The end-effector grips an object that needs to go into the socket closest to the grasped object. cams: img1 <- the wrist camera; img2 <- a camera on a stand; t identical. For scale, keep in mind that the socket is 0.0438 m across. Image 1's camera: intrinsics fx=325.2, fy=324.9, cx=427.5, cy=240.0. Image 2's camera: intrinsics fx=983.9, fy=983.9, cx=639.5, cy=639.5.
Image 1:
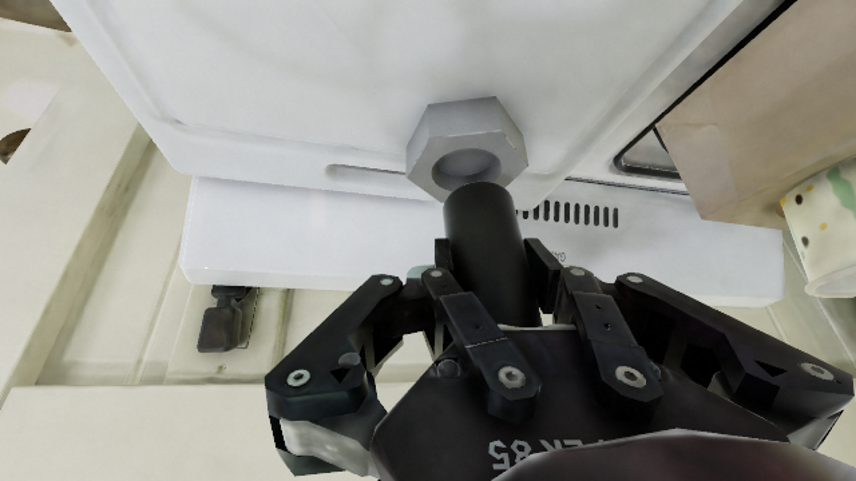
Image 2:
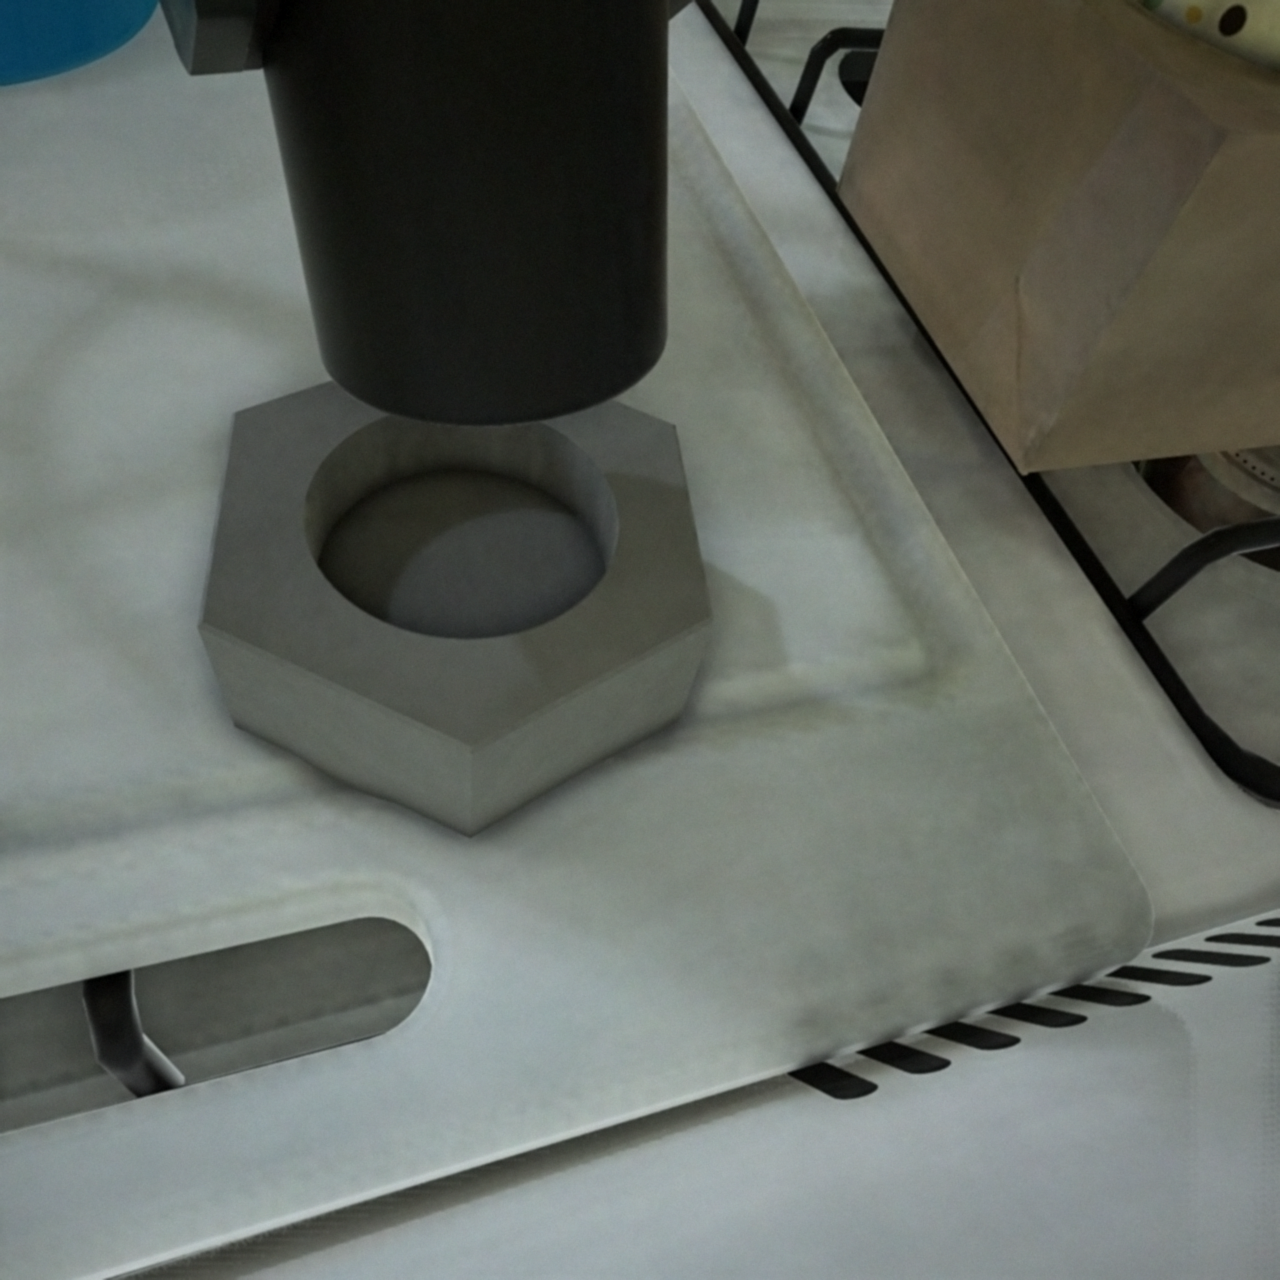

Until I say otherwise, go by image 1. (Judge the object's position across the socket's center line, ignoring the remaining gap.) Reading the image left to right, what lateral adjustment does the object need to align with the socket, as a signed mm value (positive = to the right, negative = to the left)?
-4.6 mm
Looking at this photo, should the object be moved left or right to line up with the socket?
It should be moved left.
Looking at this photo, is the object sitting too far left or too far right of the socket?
It's sitting too far right.
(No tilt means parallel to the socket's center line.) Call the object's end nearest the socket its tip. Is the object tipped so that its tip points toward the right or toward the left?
Its tip points toward the left.
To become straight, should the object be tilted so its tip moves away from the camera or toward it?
It should be tilted so its tip moves toward the camera.
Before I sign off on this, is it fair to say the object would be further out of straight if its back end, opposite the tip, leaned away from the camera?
No
